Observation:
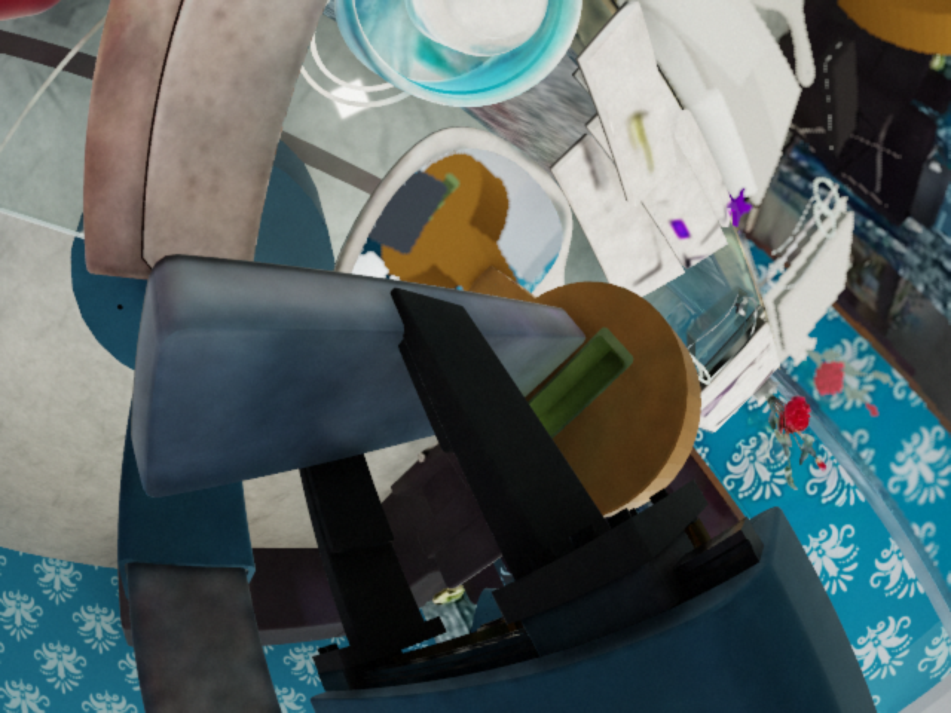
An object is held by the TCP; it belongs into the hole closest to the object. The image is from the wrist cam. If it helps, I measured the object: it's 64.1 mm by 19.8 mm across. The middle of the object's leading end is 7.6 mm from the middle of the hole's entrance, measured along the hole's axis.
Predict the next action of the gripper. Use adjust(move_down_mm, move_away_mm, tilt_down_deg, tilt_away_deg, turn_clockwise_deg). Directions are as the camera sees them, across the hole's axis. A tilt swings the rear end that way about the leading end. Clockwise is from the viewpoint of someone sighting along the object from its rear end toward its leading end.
adjust(8.2, -19.7, -14, 12, -5)

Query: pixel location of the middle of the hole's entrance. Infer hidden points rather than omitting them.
(564, 396)

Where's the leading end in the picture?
(533, 365)

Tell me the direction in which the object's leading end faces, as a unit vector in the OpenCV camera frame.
[0.58, -0.03, 0.82]

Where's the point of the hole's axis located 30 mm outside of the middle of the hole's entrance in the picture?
(531, 383)

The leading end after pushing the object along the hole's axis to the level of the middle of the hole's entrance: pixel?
(541, 368)

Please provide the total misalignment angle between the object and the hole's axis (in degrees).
18
